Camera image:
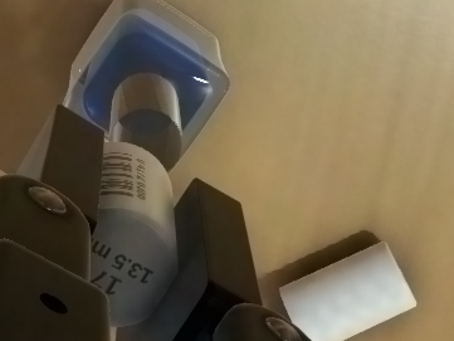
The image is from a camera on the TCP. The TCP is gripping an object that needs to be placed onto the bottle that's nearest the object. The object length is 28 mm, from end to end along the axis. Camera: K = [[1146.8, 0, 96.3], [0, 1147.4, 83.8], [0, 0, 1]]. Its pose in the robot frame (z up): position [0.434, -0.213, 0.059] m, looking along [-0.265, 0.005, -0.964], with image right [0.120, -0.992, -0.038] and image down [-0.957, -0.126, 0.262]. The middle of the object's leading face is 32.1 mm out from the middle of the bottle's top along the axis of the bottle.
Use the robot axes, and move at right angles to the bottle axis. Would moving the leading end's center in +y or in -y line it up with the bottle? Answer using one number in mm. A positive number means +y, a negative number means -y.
-5
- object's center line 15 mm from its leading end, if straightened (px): (112, 234)
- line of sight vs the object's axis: 20 degrees
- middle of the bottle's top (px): (145, 143)
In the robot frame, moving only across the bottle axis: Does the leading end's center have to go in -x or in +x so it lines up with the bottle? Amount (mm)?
-x, 2 mm
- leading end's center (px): (115, 195)
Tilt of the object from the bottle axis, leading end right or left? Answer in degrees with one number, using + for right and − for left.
-1
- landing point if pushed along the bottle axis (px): (119, 131)
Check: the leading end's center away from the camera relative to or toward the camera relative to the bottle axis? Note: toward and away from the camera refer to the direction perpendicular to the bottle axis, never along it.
toward
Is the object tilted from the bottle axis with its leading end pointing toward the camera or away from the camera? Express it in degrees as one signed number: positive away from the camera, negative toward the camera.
+1
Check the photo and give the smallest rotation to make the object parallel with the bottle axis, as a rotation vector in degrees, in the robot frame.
[-1, -1, 0]
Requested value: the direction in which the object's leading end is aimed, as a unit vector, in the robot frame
[-0.02, 0.01, -1.00]
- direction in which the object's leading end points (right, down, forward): [0.03, -0.25, 0.97]
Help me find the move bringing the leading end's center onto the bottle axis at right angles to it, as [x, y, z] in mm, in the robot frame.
[-1.6, -4.9, 0.0]
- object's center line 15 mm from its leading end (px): (114, 233)
